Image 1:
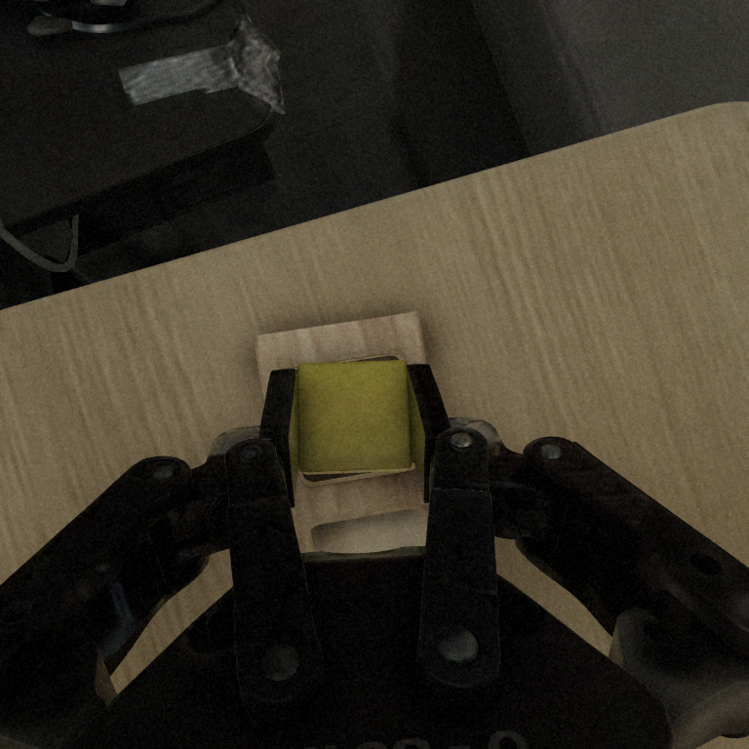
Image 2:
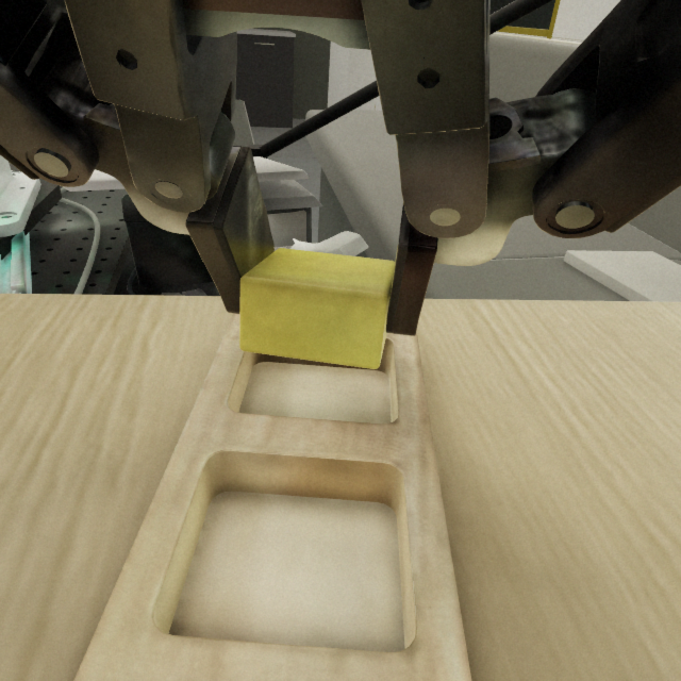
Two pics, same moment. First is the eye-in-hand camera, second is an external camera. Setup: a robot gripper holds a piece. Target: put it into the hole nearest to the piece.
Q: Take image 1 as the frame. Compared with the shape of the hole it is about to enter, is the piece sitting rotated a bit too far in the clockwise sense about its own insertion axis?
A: Yes
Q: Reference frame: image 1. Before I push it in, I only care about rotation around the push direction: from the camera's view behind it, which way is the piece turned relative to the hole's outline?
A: Clockwise
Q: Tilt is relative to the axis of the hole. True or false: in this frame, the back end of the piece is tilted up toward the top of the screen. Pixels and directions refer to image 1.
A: True
